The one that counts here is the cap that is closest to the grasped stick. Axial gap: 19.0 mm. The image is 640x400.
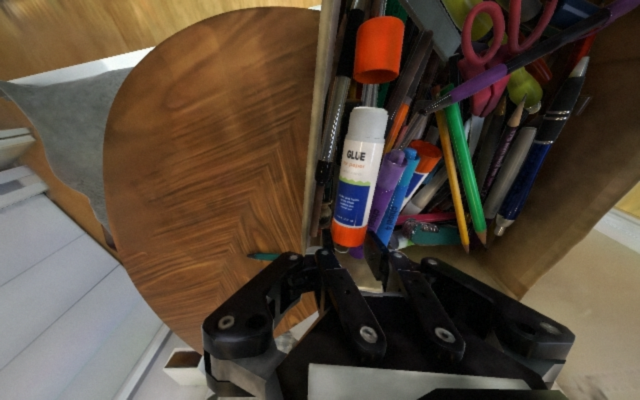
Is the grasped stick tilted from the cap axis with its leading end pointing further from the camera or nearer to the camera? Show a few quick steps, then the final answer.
If it were straight, the grasped stick would be seen about 79° from end-on
It's seen about 83° from end-on
Its back end leans 83 - 79 = 4° further from the camera, so its leading end points nearer to the camera
Answer: Nearer
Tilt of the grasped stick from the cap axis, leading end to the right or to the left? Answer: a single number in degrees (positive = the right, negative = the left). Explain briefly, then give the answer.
Leading end at (370, 108)
50 mm back along its center line: (357, 184)
If it were straight, that would be at (363, 185)
The difference has a component of 5.9 px to the left
At about 1.42 px/mm, that's 5.9 / 1.42 = 4.2 mm
Its back end leans asin(4.2 / 50) = 5° that way, so its leading end points to the right
Answer: 5
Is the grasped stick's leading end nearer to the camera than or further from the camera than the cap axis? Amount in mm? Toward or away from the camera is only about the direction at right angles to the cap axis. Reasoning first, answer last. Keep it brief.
Leading end at (370, 108), cap at (375, 77)
Gap along the axis ≈ 19.0 mm
Pushed straight in, it lands at (372, 75)
Its miss has a component of 1.5 px nearer to the camera
Scale that way ≈ 0.58 px/mm
Offset = 1.5 / 0.58 = 2.6 mm
Answer: Nearer, 2.6 mm
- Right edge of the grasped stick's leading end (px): (387, 110)
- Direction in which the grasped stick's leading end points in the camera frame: [0.10, -0.94, -0.32]
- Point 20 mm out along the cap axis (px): (372, 111)
